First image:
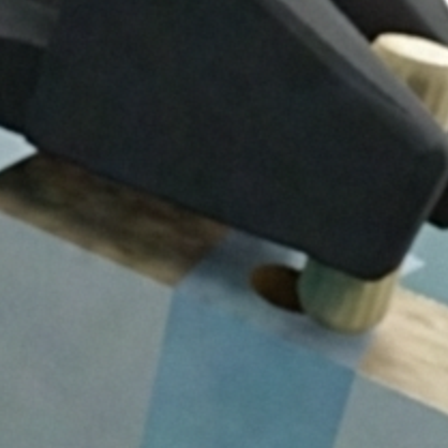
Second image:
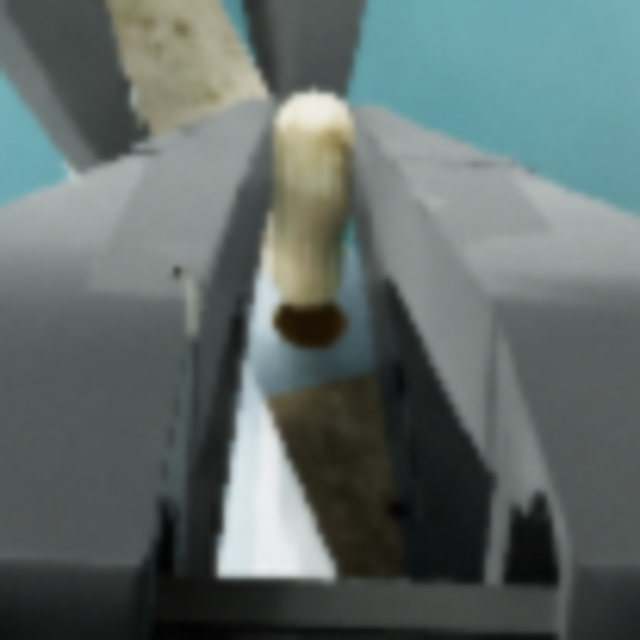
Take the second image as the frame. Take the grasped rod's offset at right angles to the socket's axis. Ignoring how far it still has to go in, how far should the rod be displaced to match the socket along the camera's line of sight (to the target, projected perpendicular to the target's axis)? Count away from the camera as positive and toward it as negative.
-4.8 mm

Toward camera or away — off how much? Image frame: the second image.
4.8 mm away from the camera.
